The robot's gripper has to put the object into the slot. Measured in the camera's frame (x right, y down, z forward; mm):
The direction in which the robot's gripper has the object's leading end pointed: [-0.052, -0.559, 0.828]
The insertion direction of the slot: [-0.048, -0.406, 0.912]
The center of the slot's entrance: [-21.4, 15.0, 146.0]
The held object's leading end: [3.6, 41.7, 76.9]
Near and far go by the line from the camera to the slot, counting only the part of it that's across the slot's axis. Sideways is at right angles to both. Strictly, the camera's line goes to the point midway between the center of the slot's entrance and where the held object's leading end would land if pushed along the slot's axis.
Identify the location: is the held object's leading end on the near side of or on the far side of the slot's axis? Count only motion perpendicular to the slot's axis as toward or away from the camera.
near side
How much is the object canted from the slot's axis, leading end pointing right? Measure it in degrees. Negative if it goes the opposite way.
-0.9
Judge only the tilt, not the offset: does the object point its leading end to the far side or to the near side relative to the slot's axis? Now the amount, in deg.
10.0° to the near side
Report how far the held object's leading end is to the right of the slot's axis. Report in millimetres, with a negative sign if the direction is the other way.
21
